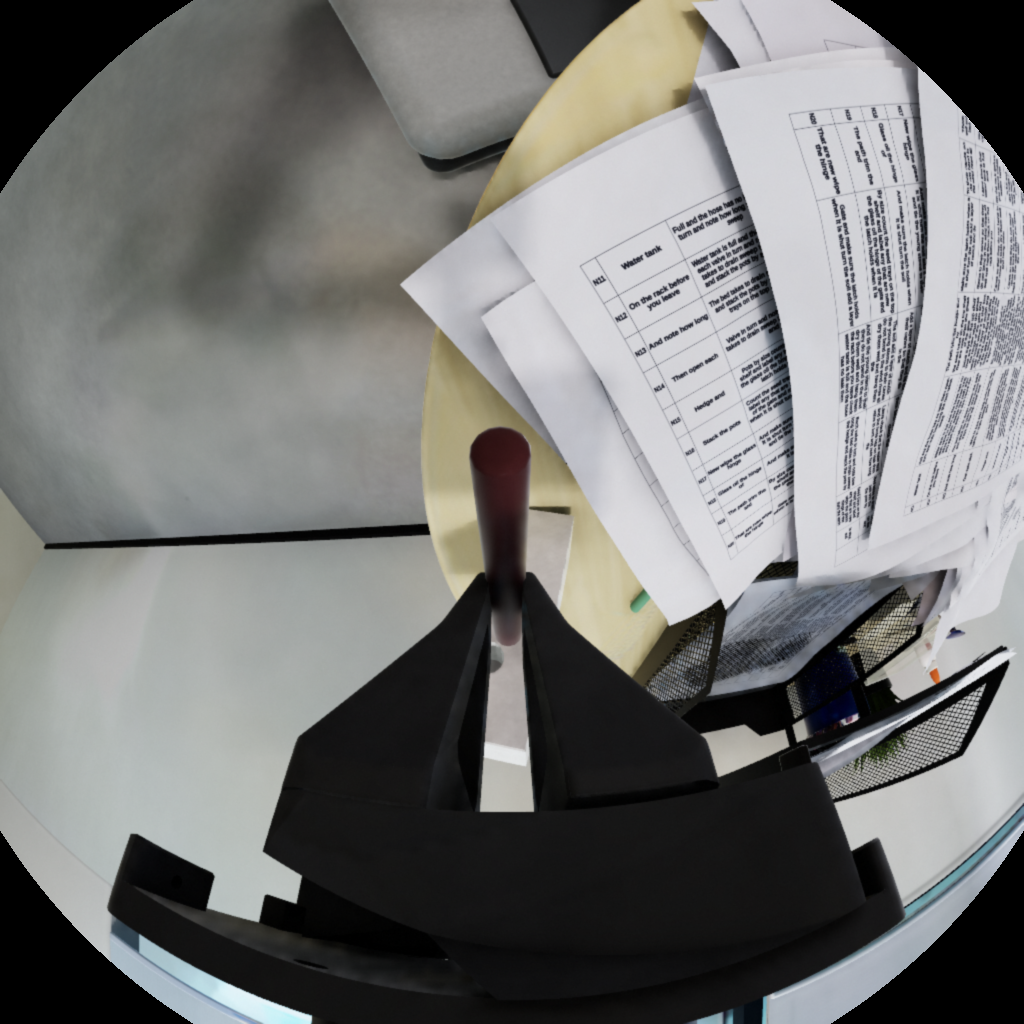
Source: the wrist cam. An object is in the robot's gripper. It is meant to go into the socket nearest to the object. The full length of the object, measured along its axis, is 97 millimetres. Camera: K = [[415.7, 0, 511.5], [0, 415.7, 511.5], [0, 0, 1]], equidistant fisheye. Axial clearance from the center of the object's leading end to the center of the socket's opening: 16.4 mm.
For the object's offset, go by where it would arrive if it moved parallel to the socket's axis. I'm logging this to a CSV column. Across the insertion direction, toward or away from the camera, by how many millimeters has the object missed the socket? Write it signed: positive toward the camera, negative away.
-1.5
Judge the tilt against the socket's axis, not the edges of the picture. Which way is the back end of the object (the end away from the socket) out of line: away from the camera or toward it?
Toward it
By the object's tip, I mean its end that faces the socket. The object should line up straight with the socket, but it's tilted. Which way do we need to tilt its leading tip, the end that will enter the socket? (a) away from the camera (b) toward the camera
b
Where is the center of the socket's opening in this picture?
[487, 657]
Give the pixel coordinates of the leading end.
[508, 632]
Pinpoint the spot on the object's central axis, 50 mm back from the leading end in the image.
[505, 572]
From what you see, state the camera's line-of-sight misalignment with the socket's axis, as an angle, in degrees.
24.4°
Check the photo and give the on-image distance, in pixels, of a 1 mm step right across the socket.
2.5
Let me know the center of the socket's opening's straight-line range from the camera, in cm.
16.9 cm
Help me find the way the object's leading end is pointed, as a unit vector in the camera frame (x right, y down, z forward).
[0.01, 0.57, 0.82]
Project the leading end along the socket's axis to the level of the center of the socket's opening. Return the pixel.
[510, 650]
